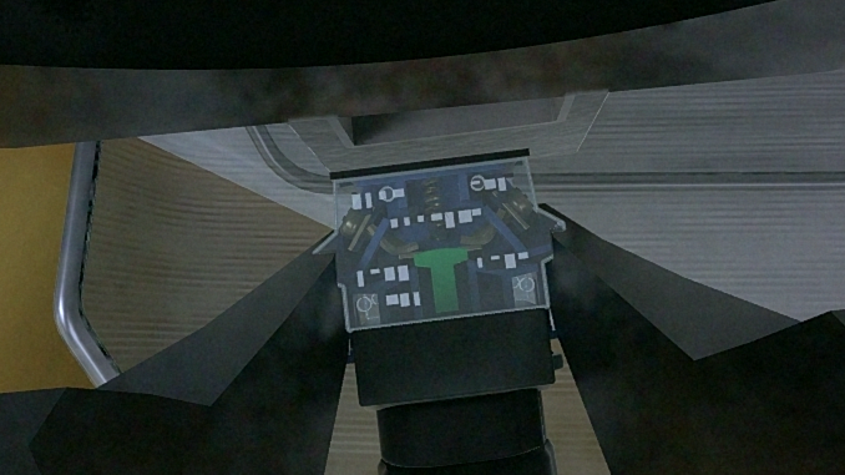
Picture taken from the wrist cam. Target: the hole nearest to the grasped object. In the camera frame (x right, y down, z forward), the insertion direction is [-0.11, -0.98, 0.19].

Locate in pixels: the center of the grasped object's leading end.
(430, 172)

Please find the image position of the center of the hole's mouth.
(452, 109)

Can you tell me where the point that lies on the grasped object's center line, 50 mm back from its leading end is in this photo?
(466, 462)

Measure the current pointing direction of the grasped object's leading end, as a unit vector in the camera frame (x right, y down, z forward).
[-0.12, -0.99, 0.09]

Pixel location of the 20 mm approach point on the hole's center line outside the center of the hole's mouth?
(464, 211)

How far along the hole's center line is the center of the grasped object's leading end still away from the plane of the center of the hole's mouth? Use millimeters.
13.8 mm

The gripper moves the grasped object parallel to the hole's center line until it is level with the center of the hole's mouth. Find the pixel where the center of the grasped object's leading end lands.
(422, 98)

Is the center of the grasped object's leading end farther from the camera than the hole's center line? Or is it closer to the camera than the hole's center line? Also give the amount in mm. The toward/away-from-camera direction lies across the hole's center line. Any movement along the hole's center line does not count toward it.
Closer, 8.2 mm

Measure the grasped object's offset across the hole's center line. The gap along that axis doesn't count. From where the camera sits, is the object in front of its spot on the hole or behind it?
in front

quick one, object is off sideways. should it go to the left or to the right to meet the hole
to the right

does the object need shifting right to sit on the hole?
yes

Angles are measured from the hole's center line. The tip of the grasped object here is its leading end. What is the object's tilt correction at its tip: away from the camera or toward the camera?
The tip needs 6° away from the camera.

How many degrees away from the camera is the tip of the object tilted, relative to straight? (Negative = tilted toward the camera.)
-6°

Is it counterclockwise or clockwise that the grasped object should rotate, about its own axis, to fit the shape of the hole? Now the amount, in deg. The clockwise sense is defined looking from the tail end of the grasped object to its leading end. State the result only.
Counterclockwise, 2°
